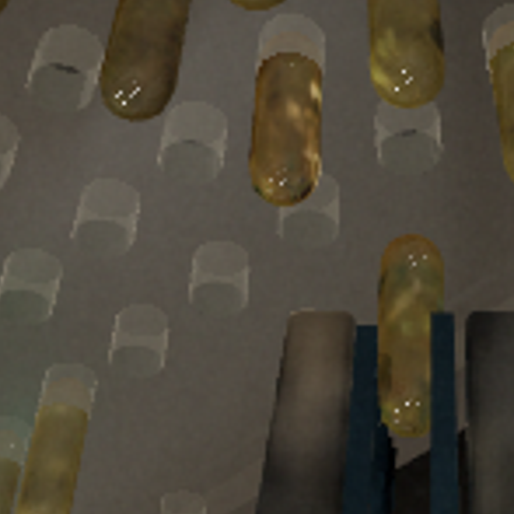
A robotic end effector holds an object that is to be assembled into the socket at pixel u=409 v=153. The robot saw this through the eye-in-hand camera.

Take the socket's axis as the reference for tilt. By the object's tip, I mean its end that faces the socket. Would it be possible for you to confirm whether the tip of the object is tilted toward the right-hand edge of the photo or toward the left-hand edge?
It is tilted toward the right-hand edge.

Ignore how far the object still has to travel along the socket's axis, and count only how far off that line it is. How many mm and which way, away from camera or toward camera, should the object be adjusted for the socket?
5.4 mm toward the camera.
